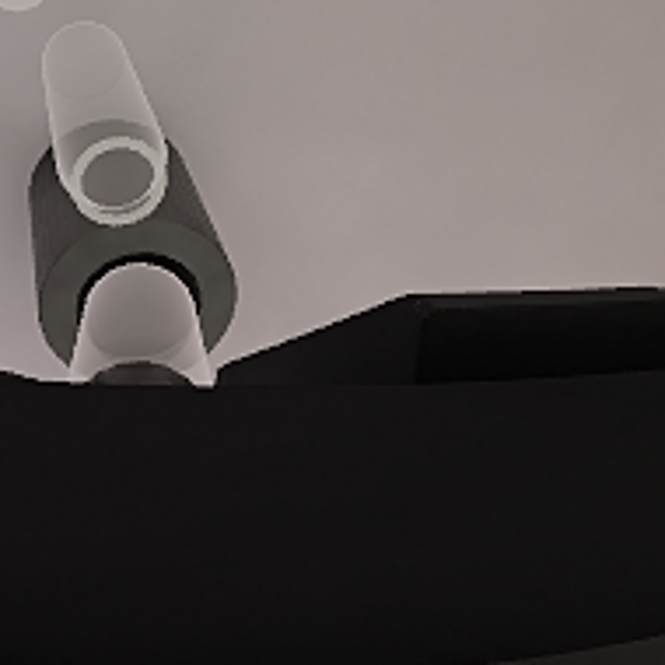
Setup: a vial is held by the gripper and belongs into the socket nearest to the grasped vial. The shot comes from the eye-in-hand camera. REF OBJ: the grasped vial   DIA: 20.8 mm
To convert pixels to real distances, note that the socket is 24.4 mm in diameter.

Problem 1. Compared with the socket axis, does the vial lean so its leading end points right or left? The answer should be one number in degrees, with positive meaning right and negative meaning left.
4

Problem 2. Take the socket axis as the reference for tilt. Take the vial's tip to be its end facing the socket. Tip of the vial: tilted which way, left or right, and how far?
4° to the right

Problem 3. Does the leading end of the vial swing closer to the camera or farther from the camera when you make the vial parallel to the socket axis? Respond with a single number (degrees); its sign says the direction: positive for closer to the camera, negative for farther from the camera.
20

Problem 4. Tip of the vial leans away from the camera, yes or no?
Yes
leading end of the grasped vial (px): (139, 315)
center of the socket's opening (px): (139, 307)
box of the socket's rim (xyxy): [76, 252, 201, 358]
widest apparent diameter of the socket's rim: 126 px
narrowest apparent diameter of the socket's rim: 103 px
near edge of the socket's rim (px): (125, 254)
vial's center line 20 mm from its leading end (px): (139, 346)
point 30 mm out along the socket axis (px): (164, 405)
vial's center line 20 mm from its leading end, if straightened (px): (156, 379)
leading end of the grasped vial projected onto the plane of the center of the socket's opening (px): (136, 305)
